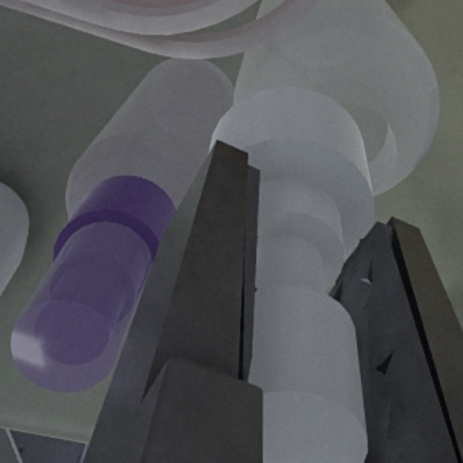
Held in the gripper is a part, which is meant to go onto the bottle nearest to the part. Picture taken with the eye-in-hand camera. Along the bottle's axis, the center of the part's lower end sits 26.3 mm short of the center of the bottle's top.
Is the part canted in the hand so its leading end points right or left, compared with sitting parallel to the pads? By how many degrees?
right, 1°
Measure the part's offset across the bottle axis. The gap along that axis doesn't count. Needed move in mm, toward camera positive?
-6 mm
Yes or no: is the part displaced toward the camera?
Yes
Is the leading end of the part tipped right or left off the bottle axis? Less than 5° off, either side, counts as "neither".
neither
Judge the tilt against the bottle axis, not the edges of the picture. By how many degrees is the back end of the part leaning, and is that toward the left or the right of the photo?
2°, toward the left.
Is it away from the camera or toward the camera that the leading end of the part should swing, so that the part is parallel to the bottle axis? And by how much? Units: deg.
away, 12°
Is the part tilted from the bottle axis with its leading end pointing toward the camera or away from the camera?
toward
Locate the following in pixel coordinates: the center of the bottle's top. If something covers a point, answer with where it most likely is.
(340, 127)
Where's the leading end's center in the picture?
(287, 153)
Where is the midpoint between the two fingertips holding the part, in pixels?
(293, 236)
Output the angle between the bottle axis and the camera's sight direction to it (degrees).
20°
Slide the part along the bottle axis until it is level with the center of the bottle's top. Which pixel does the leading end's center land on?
(289, 103)
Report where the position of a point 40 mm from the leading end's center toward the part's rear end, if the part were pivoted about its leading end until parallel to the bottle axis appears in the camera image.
(281, 299)
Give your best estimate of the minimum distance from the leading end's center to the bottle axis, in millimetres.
11 mm
